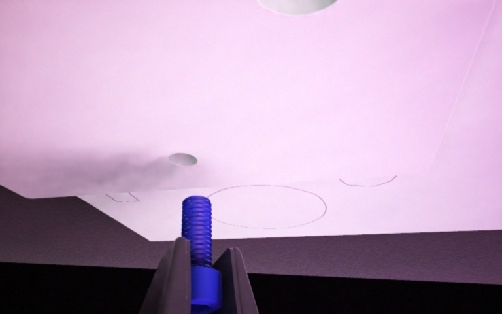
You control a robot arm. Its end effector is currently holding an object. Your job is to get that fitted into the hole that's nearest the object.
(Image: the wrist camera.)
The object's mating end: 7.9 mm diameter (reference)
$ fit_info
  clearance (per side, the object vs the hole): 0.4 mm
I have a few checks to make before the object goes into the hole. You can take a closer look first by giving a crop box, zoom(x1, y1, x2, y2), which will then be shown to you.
zoom(50, 14, 350, 314)
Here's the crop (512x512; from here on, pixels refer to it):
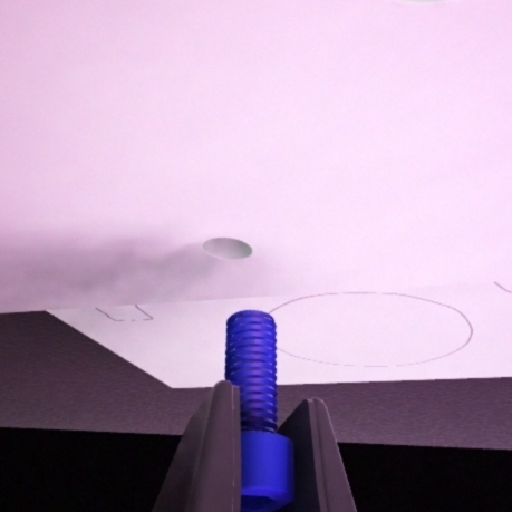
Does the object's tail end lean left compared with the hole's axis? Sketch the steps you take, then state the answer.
Leading end at [251, 322]
20 mm back along its center line: [249, 445]
If it were straight, that would be at [238, 451]
The difference has a component of 9.5 px right
At about 7.0 px/mm, that's 9.5 / 7.0 = 1.4 mm
Its tail end leans asin(1.4 / 20) = 4° that way, so its leading end points left
Final answer: no
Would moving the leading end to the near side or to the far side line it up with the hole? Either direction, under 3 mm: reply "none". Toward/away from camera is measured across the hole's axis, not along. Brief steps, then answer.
Leading end at [251, 322], hole at [227, 249]
Gap along the axis ≈ 17.2 mm
Pushed straight in, it lands at [260, 228]
Its miss has a component of 25.1 px to the near side
Scale that way ≈ 2.58 px/mm
Offset = 25.1 / 2.58 = 9.7 mm
Final answer: far side
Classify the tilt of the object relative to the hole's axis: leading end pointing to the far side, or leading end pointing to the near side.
far side
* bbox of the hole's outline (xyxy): [203, 238, 251, 260]
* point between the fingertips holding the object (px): [259, 411]
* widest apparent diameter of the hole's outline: 48 px
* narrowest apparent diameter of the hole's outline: 21 px
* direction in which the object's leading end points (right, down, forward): [-0.07, -0.81, 0.59]
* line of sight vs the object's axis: 60°
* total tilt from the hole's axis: 10°
